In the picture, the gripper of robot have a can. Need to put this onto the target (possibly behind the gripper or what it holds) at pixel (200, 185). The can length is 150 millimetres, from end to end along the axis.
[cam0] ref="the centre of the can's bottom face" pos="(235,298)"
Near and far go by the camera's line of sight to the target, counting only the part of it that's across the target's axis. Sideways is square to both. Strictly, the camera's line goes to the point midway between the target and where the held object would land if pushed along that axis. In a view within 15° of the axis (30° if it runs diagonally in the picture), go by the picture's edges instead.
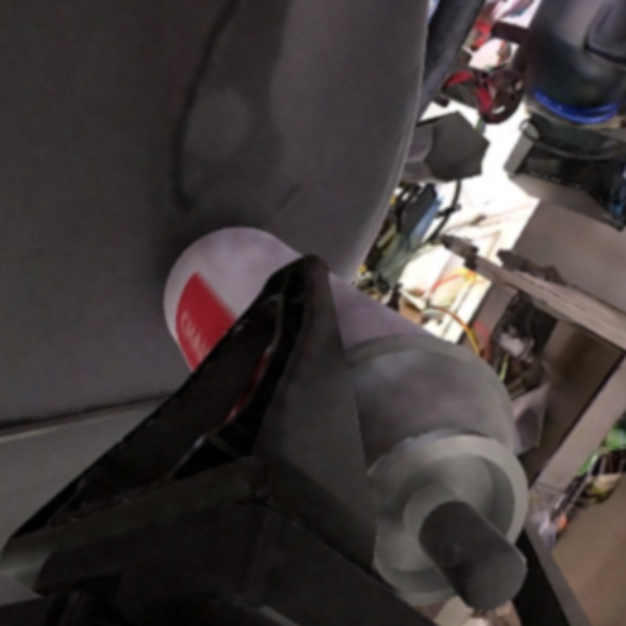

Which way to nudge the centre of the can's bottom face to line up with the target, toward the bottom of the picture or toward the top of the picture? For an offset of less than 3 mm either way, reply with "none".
Up
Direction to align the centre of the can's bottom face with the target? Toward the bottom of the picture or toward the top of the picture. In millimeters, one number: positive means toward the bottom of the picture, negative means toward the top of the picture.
-23.2
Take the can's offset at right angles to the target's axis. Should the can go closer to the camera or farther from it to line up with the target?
Closer
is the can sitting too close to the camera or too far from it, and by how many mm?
too far from the camera, 28.7 mm
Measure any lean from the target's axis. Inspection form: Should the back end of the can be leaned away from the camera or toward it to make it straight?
The back end should be leaned 27° away from the camera.
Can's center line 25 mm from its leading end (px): (254,319)
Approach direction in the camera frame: [-0.58, -0.52, 0.62]
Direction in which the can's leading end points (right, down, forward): [-0.27, -0.31, 0.91]
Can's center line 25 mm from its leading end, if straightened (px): (278,335)
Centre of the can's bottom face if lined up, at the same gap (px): (231,207)
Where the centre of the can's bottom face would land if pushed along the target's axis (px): (207,274)
